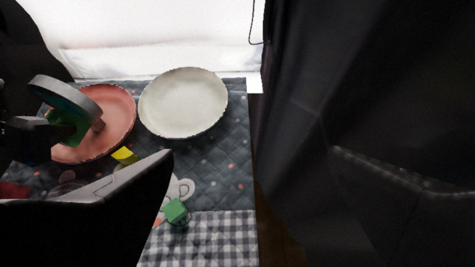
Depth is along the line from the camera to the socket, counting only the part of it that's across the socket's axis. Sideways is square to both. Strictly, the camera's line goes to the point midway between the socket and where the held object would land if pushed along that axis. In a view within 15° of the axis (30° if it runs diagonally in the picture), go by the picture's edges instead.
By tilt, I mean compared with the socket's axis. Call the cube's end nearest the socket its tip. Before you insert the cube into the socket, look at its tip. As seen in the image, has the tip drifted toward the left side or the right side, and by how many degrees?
The left side, 3 degrees
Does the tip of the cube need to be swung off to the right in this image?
Yes.
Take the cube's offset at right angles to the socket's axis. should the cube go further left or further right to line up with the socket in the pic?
further left
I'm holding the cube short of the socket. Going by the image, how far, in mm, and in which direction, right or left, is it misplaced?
19.1 mm, right
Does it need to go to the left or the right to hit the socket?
left
